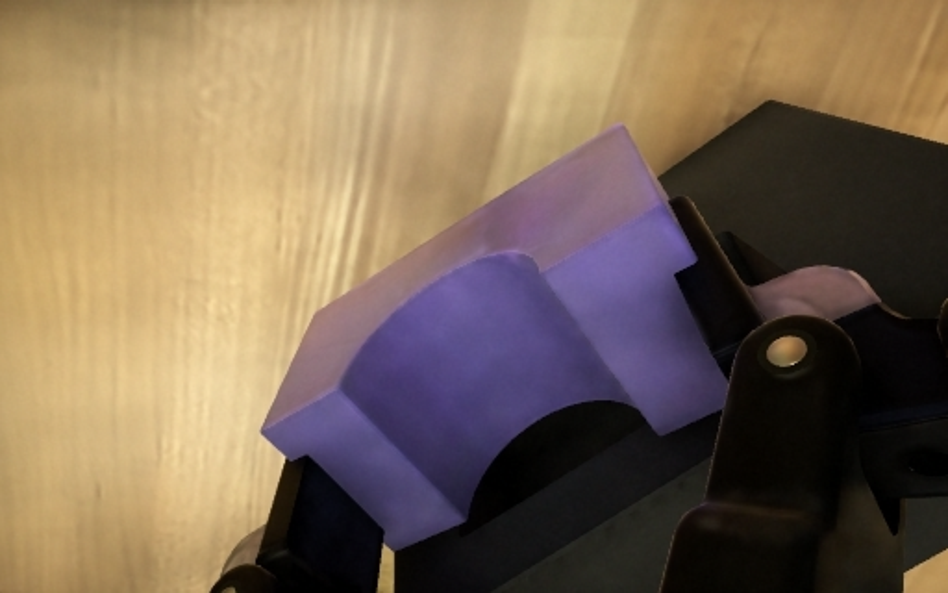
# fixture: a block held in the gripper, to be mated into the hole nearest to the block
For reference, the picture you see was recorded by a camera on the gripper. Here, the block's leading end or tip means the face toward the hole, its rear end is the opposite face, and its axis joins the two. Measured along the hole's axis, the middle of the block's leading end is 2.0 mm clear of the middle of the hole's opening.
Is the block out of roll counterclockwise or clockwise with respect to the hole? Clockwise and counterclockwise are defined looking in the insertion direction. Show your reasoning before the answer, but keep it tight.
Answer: Across its leading end, its midline runs from [405, 480] to [739, 318]
Matched to the hole, that would run from [403, 505] to [724, 299]
So it's rolled about 11° clockwise
Answer: Clockwise
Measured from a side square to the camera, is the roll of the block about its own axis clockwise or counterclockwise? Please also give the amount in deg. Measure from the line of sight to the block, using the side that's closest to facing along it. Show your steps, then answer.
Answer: Across its leading end, its midline runs from [405, 480] to [739, 318]
Square to the camera, that would run from [406, 525] to [707, 287]
So it's rolled about 21° clockwise
Answer: Clockwise, 21°
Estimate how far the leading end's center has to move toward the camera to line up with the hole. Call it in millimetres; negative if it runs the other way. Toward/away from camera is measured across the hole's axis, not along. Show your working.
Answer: Leading end at [557, 406], hole at [605, 371]
Gap along the axis ≈ 2.0 mm
Pushed straight in, it lands at [562, 413]
Its miss has a component of 7.3 px toward the camera
Scale that way ≈ 2.91 px/mm
Offset = 7.3 / 2.91 = 2.5 mm
Answer: -2.5
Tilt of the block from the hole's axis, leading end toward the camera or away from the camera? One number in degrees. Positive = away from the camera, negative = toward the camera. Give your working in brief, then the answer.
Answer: If it were straight, the block would be seen about 56° from end-on
It's seen about 55° from end-on
Its rear end leans 56 - 55 = 1° toward the camera, so its leading end points away from the camera
Answer: 1
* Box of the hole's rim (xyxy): [445, 229, 835, 543]
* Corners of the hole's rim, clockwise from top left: [445, 418], [725, 229], [835, 304], [460, 543]
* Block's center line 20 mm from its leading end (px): [501, 335]
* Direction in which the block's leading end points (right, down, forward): [0.57, 0.72, 0.40]
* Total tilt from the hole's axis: 1°
